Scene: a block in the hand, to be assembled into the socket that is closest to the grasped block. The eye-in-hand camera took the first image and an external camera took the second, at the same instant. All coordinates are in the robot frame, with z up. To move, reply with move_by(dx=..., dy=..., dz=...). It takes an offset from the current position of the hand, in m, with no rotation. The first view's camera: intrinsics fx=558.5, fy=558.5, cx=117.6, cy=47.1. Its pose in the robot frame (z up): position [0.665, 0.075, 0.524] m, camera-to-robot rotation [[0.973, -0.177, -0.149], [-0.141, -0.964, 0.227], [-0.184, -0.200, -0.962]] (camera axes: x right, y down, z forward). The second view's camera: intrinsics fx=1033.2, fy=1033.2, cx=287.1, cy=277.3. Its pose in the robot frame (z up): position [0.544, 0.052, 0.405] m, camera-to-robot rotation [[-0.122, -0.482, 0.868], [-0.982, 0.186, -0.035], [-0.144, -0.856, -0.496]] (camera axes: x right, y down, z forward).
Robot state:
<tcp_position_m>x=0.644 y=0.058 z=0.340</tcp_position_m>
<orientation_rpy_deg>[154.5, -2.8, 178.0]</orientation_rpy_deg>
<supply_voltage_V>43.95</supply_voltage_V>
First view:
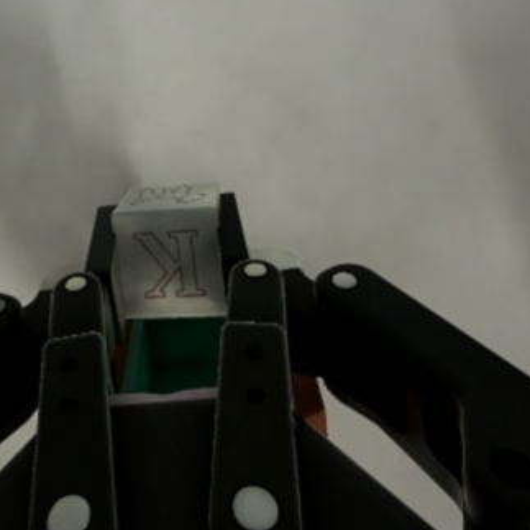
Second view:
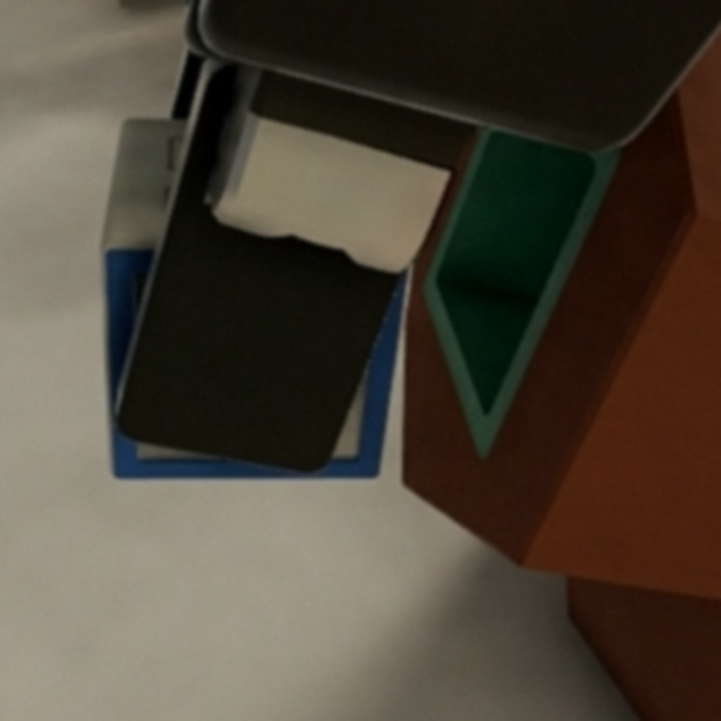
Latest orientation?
[154.5, -2.8, 178.0]
